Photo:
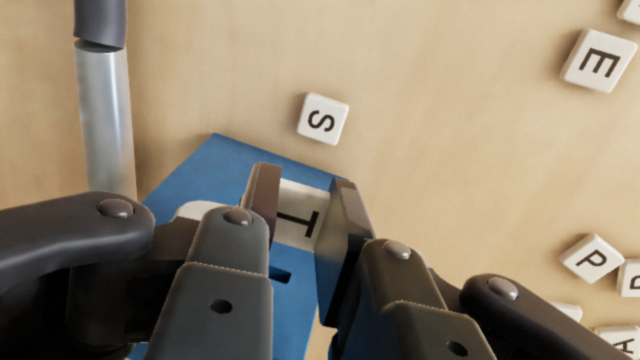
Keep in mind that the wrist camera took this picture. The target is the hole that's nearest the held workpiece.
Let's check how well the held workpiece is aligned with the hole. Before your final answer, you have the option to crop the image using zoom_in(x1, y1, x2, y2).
zoom_in(180, 170, 370, 360)
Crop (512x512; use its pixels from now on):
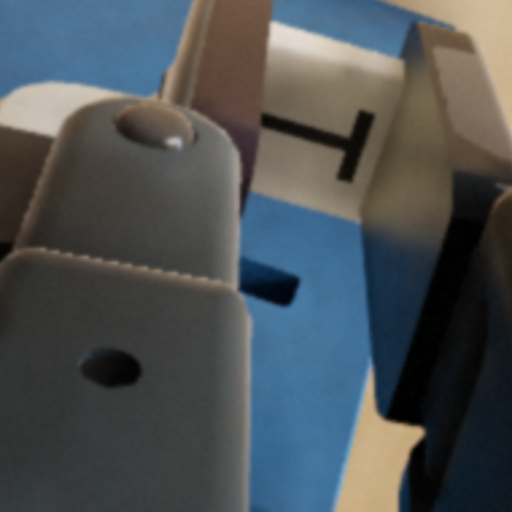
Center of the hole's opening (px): [213, 264]
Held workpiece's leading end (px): [290, 194]
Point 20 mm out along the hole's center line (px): [253, 129]
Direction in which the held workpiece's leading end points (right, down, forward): [-0.27, 0.83, 0.49]
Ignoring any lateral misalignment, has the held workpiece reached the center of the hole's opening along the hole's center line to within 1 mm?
No
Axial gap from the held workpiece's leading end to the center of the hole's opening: 16.1 mm
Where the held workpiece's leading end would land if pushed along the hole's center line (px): [255, 301]
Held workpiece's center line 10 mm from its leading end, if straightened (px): [314, 121]
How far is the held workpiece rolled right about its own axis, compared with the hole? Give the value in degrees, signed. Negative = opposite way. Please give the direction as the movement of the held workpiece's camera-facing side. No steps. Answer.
5
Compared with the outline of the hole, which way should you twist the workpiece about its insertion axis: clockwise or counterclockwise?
Twist it clockwise.
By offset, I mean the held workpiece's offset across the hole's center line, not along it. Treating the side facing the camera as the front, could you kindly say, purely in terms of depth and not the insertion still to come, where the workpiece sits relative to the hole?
In front of it
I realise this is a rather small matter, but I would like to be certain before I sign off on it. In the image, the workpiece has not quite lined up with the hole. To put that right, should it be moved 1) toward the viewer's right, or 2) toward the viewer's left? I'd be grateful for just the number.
2
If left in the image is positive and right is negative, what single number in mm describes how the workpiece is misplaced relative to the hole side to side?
-5.9 mm
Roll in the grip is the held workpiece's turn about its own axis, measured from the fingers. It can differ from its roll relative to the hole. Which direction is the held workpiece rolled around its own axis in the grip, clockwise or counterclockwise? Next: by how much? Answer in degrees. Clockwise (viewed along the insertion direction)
6° clockwise
